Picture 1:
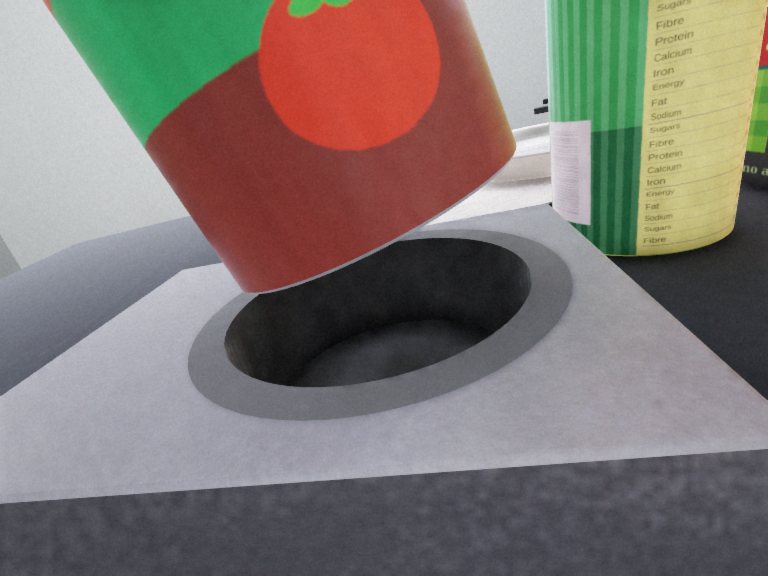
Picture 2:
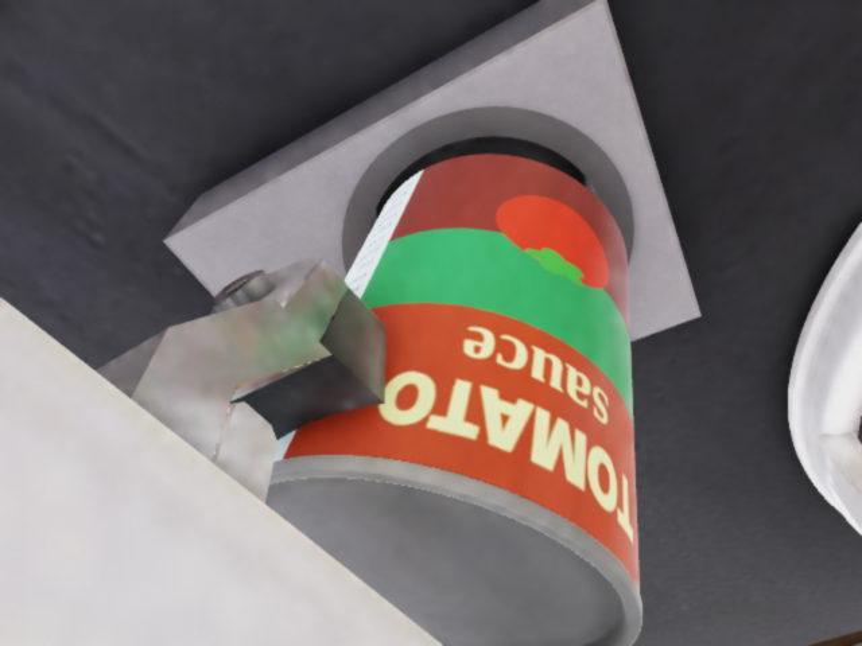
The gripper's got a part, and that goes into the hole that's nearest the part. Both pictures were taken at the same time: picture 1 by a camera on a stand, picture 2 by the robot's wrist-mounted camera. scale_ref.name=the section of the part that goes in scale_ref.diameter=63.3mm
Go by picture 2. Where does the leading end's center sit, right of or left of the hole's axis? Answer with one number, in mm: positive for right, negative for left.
+1.5
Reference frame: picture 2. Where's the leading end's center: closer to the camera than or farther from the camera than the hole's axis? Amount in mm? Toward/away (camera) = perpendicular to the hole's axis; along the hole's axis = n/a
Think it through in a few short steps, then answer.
Picture 2: leading end at (494, 270), hole at (486, 255)
Picture 1: leading end at (372, 212), hole at (374, 290)
Let g be the gap along the axis, d the offset away from picture 2's camera, and s the offset to the right in picture 2
s ≈ 1.5 mm
In picture 2 it looks 4.1 mm out along the axis: 0.5 g + 0.86 d - 0.01 s = 4.1
In picture 1 it looks 16.7 mm out along the axis: 0.92 g - 0.34 d - 0.2 s = 16.7
Solving: g = 16.7 mm, d = -4.9 mm
So: closer, 4.9 mm
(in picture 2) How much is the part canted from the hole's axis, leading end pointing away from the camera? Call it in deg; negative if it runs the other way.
-5
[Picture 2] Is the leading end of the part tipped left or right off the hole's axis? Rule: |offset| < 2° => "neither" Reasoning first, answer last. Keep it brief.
Leading end at (494, 270)
50 mm back along its center line: (455, 431)
If it were straight, that would be at (516, 415)
The difference has a component of 63.6 px left
At about 5.42 px/mm, that's 63.6 / 5.42 = 11.7 mm
Its tail end leans asin(11.7 / 50) = 14° that way, so its leading end points right
So: right
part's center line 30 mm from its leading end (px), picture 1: (300, 73)
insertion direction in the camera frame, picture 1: [0.21, 0.89, 0.39]
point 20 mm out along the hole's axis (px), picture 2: (491, 294)
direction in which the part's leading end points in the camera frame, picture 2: [0.23, -0.67, 0.70]
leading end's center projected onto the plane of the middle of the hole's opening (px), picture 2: (489, 239)
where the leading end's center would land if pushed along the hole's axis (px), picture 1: (388, 281)
